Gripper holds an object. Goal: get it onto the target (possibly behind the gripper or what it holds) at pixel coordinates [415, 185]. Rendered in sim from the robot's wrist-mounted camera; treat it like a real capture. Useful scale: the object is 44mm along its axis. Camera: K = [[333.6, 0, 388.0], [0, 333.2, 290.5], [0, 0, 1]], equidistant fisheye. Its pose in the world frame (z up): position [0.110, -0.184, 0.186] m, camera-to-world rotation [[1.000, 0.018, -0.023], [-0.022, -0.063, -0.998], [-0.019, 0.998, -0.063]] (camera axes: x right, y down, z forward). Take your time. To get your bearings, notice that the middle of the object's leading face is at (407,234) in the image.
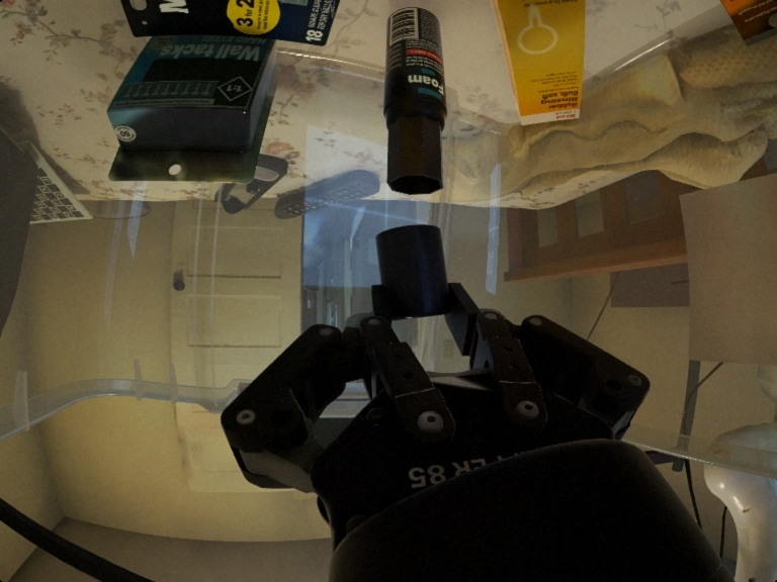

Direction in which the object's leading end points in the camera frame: [-0.12, -0.99, 0.08]
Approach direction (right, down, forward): [0.02, -1.00, 0.06]

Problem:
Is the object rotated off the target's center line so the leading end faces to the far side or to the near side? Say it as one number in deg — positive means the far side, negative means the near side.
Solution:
0.7

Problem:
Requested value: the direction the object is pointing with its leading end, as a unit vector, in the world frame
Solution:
[-0.14, -0.02, -0.99]
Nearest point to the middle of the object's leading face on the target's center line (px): (415,227)
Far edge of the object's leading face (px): (408,241)

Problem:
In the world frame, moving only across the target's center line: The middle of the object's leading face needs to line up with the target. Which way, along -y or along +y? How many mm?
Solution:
+y, 14.3 mm
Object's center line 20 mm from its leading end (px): (412,271)

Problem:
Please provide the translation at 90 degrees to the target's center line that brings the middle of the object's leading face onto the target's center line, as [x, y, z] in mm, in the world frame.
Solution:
[3.3, 14.3, 0.0]
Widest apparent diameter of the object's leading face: 66 px
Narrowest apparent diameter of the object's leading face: 16 px
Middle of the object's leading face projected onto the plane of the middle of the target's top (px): (408,194)

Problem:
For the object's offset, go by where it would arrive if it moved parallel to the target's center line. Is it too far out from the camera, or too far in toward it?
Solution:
Too far out from the camera, 14.1 mm.

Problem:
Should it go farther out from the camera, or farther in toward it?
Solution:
Farther in toward the camera, 14.1 mm.
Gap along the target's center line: 22.1 mm

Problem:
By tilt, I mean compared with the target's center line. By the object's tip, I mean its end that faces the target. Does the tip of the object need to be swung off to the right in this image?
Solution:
Yes.

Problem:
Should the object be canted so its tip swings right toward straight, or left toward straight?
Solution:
Right

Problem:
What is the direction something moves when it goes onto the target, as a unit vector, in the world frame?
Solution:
[0.00, 0.00, -1.00]
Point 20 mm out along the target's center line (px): (415,223)
